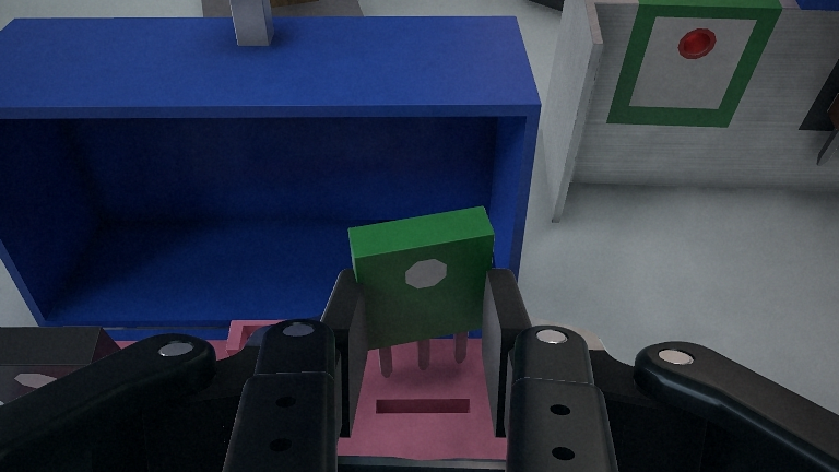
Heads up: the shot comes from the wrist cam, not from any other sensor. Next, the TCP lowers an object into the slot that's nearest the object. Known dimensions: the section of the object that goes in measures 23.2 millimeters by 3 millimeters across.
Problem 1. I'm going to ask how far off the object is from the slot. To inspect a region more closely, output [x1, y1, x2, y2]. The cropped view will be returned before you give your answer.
[270, 142, 600, 472]
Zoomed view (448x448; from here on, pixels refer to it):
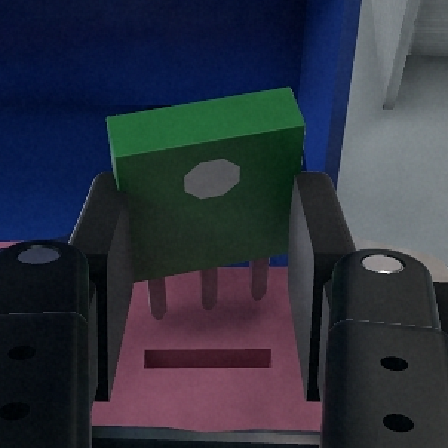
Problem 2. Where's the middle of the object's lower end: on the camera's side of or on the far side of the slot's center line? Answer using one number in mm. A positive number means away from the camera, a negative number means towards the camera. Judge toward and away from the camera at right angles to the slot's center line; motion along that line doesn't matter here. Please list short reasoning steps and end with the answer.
Leading end at [208, 308], slot at [208, 358]
Gap along the axis ≈ 2.7 mm
Pushed straight in, it lands at [208, 314]
Its miss has a component of 44.1 px away from the camera
Scale that way ≈ 4.63 px/mm
Offset = 44.1 / 4.63 = 9.5 mm
=> 9.5
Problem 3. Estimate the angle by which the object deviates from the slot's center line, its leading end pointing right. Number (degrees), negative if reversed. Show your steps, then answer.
Leading end at [208, 308]
50 mm back along its center line: [205, 137]
If it were straight, that would be at [210, 152]
The difference has a component of 4.5 px left
At about 6.34 px/mm, that's 4.5 / 6.34 = 0.7 mm
Its top leans asin(0.7 / 50) = 1° that way, so its leading end points right
=> 1
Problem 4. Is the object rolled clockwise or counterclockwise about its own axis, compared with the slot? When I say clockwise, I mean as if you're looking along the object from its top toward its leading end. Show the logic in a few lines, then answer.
Across its leading end, its midline runs from [154, 318] to [261, 297]
Matched to the slot, that would run from [154, 308] to [263, 307]
So it's rolled about 12° counterclockwise
=> counterclockwise
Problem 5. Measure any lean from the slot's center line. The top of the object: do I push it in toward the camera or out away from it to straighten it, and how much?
In toward the camera, 3 degrees
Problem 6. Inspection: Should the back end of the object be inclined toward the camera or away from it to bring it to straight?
The back end should be inclined 3° toward the camera.
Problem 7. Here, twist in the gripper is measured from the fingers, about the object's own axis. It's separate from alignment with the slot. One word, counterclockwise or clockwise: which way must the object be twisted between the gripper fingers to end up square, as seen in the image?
clockwise
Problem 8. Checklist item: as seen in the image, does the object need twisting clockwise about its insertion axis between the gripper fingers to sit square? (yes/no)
Yes
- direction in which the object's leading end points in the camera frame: [0.01, 0.69, 0.73]
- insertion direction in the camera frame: [0.00, 0.64, 0.77]
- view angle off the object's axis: 32°
